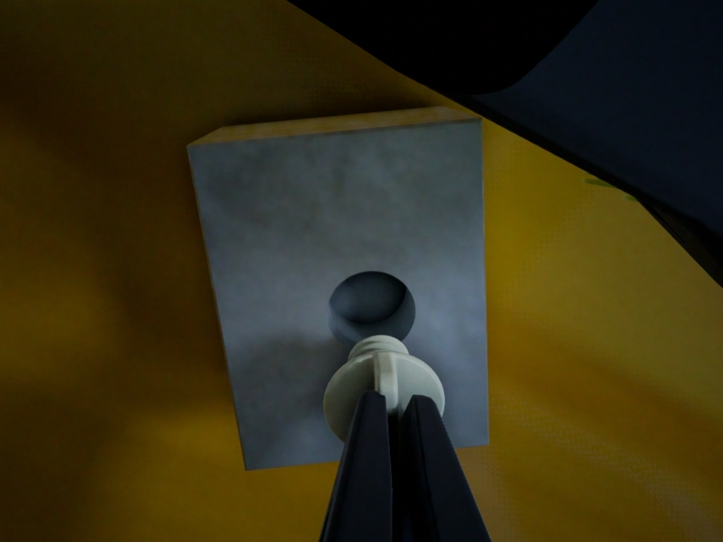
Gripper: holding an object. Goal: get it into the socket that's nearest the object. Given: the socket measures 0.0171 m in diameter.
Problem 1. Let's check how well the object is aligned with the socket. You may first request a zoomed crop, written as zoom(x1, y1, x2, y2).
zoom(220, 232, 530, 542)
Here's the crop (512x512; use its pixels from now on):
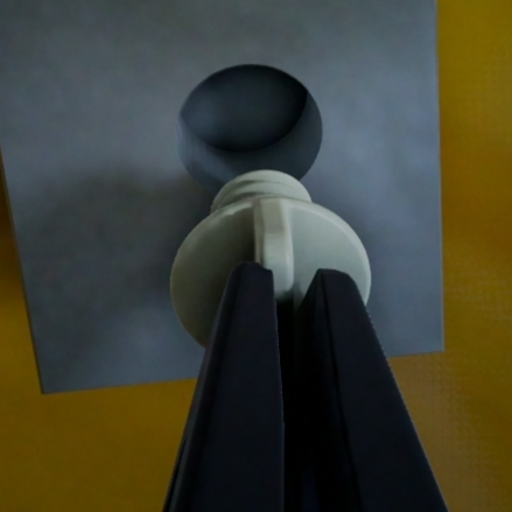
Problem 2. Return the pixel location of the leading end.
[262, 207]
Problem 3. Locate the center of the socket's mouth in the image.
[249, 133]
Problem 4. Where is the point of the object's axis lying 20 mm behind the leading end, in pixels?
[277, 316]
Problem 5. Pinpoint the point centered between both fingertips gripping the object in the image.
[281, 291]
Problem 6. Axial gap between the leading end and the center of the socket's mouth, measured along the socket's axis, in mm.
3.5 mm
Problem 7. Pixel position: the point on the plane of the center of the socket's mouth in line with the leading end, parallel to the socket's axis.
[259, 194]
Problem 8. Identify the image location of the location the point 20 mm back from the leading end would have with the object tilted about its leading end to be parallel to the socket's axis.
[278, 303]
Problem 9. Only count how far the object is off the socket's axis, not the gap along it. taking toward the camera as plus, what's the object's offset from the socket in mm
-7.9 mm
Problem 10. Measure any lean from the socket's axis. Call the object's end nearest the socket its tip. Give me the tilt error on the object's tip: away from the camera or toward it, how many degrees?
Toward the camera, 4°
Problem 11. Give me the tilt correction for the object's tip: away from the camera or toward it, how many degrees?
Away from the camera, 4°
